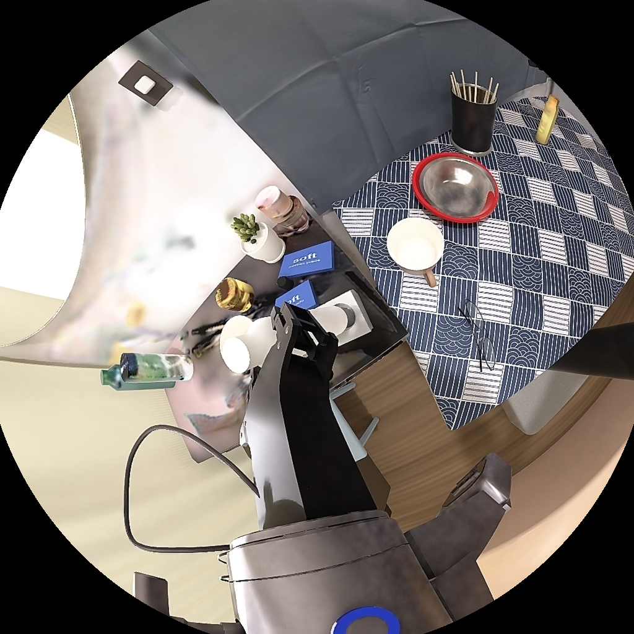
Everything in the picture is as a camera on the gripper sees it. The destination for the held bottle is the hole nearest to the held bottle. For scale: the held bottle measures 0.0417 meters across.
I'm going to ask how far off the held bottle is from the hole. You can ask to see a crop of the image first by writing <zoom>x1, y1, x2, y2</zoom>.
<zoom>280, 260, 380, 360</zoom>
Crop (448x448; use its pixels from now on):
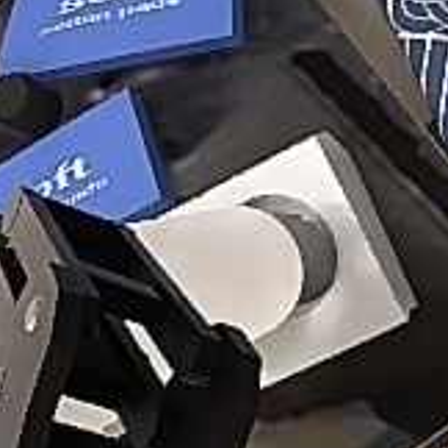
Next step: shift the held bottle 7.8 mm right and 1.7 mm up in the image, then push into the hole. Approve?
Not yet. Swing the held bottle's back end 6° right and 3° down in the image, pivoting on its leading end. Then make that move, and push it straight in.
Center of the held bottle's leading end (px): (239, 271)
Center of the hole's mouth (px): (274, 258)
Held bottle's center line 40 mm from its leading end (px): (196, 287)
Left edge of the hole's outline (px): (211, 255)
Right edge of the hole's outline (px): (338, 261)
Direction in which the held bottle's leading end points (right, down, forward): [0.37, -0.10, 0.92]
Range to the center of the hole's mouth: 34.7 cm
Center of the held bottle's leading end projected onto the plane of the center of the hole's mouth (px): (251, 262)
